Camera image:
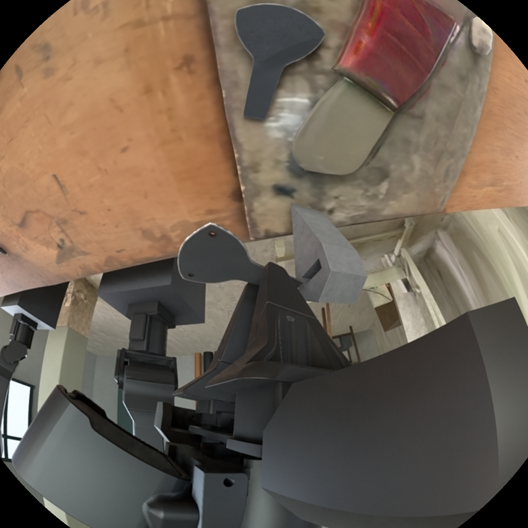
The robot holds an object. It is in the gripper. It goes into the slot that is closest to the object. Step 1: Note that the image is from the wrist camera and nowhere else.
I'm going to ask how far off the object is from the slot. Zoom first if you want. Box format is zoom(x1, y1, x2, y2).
zoom(200, 200, 380, 380)
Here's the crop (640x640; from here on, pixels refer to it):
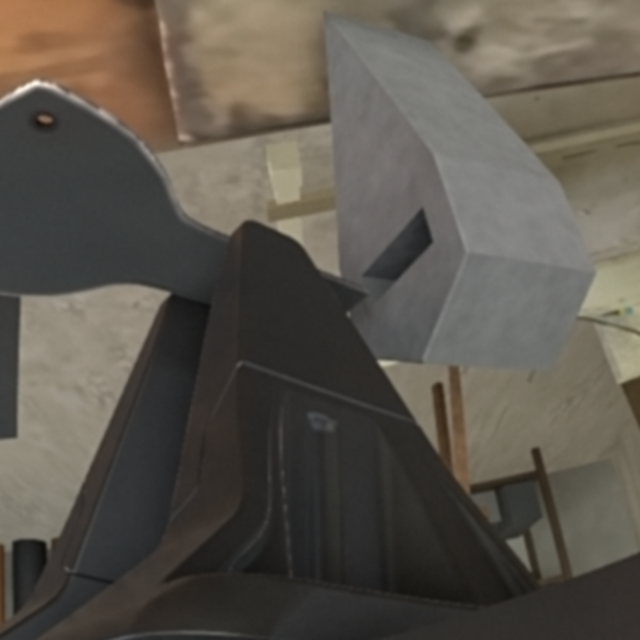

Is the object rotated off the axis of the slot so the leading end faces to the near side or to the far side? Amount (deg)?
4 degrees to the far side

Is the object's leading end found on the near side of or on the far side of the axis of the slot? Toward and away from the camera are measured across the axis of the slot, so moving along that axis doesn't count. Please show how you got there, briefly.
Leading end at (345, 311), slot at (394, 260)
Gap along the axis ≈ 5.0 mm
Pushed straight in, it lands at (369, 314)
Its miss has a component of 18.5 px to the far side
Scale that way ≈ 3.05 px/mm
Offset = 18.5 / 3.05 = 6.1 mm
=> far side

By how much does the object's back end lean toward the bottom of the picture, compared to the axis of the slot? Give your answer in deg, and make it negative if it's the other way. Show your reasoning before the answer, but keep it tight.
Leading end at (345, 311)
50 mm back along its center line: (75, 226)
If it were straight, that would be at (60, 278)
The difference has a component of 54.0 px toward the top of the picture
At about 6.6 px/mm, that's 54.0 / 6.6 = 8.2 mm
Its back end leans asin(8.2 / 50) = 9° that way, so its leading end points toward the bottom of the picture
=> -9
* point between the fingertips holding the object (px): (230, 275)
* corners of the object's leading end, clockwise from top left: (321, 328), (370, 288), (370, 294), (322, 333)
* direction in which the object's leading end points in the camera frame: [0.87, 0.30, 0.40]
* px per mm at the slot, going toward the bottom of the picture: 5.8
